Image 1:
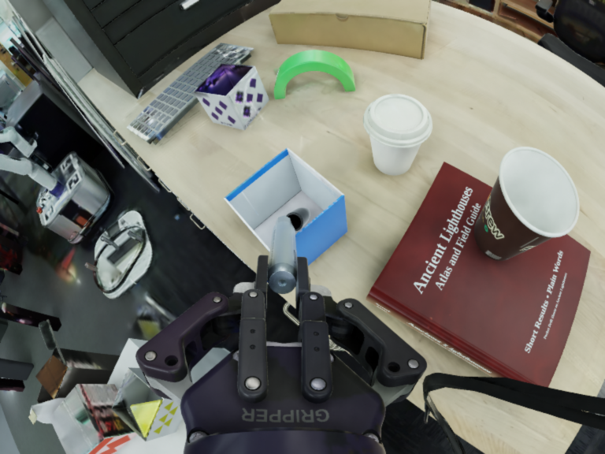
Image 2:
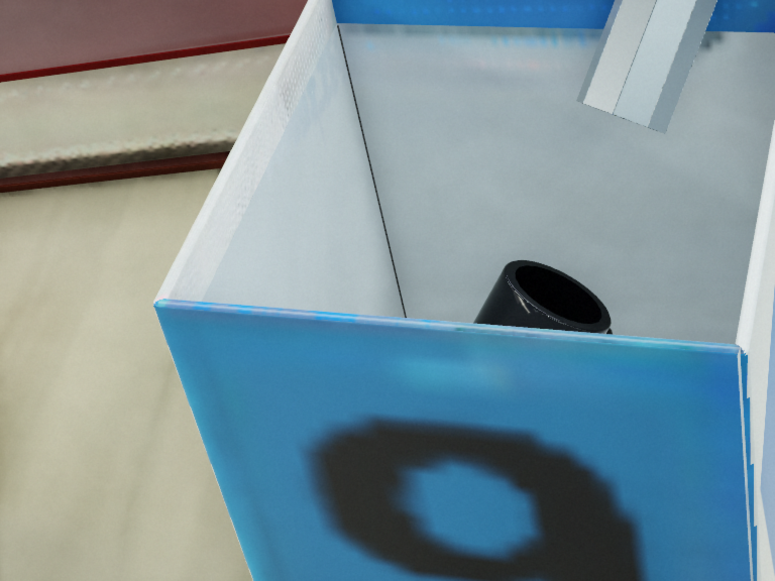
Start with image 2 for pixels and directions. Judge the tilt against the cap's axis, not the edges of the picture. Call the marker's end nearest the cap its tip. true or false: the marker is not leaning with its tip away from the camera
true

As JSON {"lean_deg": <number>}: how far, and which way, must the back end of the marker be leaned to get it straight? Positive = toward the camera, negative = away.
{"lean_deg": 17}

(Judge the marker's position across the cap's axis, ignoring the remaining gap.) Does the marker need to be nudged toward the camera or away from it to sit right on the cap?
Away from it

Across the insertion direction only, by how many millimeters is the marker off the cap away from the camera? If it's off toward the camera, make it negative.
-4.4 mm

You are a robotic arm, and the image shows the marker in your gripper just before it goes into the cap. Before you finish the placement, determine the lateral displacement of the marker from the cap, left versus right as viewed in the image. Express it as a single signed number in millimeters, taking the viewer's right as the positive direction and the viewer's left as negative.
-6.1 mm

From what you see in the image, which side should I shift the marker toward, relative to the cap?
The right

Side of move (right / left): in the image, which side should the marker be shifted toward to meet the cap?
Right

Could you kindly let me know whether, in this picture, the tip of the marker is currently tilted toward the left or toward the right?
The tip is tilted toward the right.

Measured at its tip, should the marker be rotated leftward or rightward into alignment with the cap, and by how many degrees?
Leftward, 9°

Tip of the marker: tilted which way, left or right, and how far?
9° to the right
